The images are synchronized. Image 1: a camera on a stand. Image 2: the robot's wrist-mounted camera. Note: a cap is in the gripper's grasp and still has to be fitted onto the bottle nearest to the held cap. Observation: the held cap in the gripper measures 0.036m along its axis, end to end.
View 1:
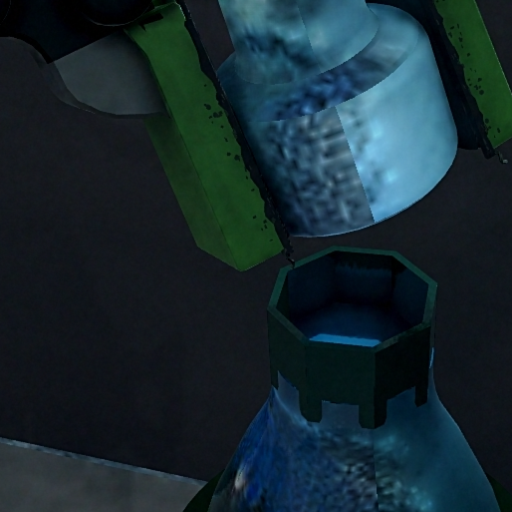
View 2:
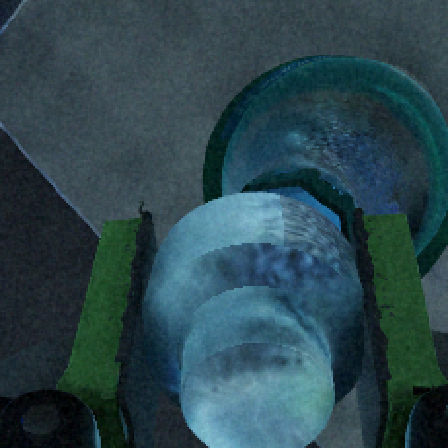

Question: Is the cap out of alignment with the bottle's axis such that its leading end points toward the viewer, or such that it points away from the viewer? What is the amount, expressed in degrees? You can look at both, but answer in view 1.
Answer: toward, 1°
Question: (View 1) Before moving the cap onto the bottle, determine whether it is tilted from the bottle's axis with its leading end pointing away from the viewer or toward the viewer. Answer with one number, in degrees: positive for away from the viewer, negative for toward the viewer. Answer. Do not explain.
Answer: -1
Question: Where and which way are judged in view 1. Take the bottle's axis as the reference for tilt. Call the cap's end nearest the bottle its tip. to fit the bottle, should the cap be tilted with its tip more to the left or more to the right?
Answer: left
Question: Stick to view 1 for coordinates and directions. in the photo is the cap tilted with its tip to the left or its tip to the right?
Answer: right
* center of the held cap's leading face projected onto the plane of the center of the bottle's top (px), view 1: (350, 294)
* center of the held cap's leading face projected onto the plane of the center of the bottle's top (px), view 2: (283, 249)
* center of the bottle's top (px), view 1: (352, 296)
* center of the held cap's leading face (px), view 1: (349, 171)
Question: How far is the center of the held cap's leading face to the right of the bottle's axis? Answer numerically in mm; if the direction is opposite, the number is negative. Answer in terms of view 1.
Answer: -0.4
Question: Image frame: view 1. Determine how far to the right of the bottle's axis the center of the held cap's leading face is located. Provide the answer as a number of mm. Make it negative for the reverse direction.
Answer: -0.4
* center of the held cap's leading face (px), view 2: (255, 285)
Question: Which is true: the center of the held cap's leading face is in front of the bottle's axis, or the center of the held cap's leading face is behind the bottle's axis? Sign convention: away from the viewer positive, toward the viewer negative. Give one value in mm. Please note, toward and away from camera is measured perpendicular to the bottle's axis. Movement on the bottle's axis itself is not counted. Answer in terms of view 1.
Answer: +0.3
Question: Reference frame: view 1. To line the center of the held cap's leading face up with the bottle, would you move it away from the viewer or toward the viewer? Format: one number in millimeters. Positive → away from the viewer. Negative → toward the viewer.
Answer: -0.3
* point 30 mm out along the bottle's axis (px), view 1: (352, 142)
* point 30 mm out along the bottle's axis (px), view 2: (245, 292)
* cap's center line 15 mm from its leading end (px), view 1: (321, 89)
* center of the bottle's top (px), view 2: (282, 247)
